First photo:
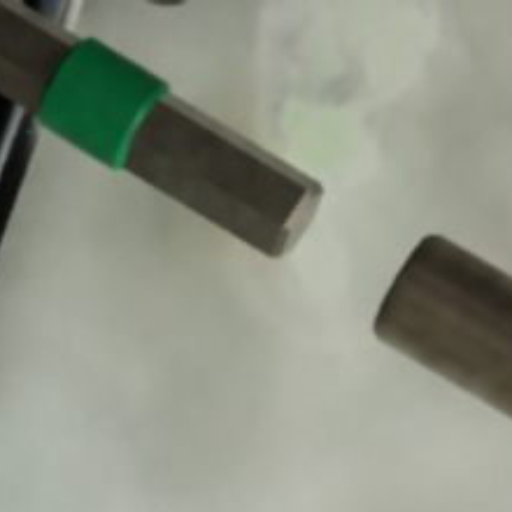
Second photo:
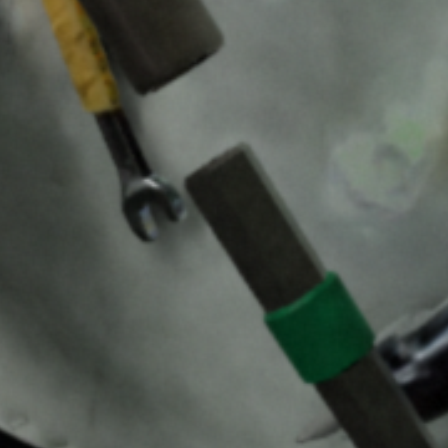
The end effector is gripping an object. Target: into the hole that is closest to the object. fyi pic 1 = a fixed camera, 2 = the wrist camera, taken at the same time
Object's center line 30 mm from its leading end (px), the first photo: x=49, y=71
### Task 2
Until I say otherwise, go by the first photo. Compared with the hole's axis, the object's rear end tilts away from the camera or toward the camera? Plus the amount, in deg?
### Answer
Toward, 0.5°
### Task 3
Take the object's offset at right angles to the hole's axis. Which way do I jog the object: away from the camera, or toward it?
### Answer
away
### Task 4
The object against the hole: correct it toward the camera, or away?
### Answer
away
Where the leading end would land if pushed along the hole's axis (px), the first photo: x=395, y=278
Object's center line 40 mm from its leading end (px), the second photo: x=390, y=435
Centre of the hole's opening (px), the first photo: x=402, y=283
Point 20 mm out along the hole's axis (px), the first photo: x=233, y=184
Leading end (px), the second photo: x=213, y=159
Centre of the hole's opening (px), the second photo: x=184, y=70
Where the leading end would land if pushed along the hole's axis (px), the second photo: x=163, y=81
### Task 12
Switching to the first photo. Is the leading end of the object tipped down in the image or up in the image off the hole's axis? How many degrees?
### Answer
Down, 0.8°
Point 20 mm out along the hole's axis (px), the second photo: x=272, y=209
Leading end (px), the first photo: x=302, y=224
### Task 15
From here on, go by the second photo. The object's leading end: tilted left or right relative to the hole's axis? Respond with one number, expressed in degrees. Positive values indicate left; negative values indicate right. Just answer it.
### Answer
-0.9
